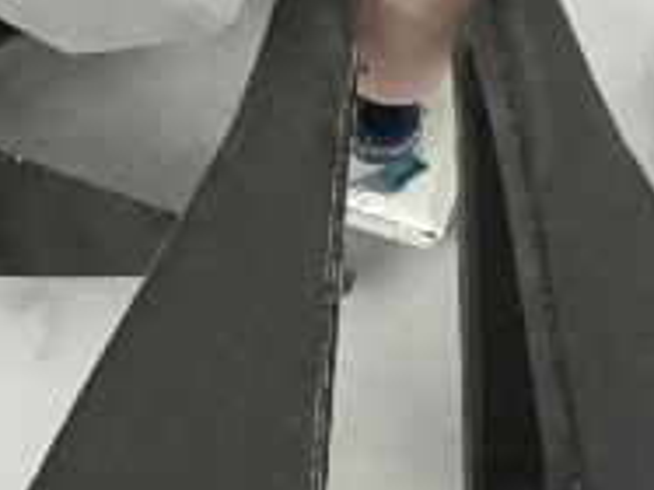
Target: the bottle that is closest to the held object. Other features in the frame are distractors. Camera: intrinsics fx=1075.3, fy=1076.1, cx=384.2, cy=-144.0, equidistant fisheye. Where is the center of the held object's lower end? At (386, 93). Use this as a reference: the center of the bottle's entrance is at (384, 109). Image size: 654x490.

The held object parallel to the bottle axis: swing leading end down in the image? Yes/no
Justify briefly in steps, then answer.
Leading end at (386, 93)
30 mm back along its center line: (398, 34)
If it were straight, that would be at (396, 44)
The difference has a component of 9.9 px up in the image
At about 7.97 px/mm, that's 9.9 / 7.97 = 1.2 mm
Its rear end leans asin(1.2 / 30) = 2° that way, so its leading end points down in the image
Final answer: No
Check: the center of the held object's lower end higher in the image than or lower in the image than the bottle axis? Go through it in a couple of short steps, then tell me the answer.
Leading end at (386, 93), bottle at (384, 109)
Gap along the axis ≈ 2.0 mm
Pushed straight in, it lands at (385, 96)
Its miss has a component of 13.6 px up in the image
Scale that way ≈ 6.53 px/mm
Offset = 13.6 / 6.53 = 2.1 mm
Final answer: Higher
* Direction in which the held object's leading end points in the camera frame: [-0.05, 0.45, 0.89]
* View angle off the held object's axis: 14°
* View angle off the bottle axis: 11°
